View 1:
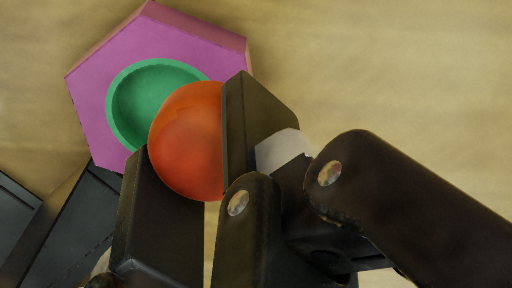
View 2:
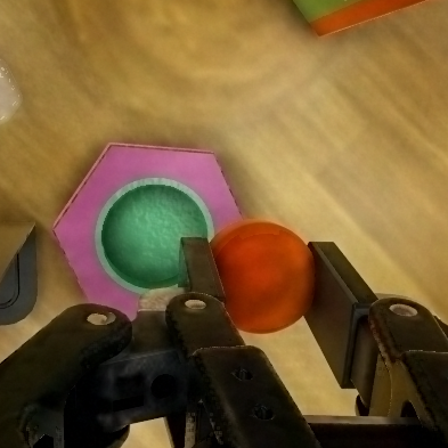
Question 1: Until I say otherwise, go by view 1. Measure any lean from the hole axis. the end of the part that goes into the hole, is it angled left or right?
right
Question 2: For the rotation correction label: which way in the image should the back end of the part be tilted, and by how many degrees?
Right, 4°
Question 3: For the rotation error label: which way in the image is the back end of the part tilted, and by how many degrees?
Left, 4°
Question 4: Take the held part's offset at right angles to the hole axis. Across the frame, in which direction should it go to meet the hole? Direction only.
left
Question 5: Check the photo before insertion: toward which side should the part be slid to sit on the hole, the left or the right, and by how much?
The left, 14.6 mm
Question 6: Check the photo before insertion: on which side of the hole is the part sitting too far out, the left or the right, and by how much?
The right, 14.6 mm
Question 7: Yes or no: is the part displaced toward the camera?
Yes
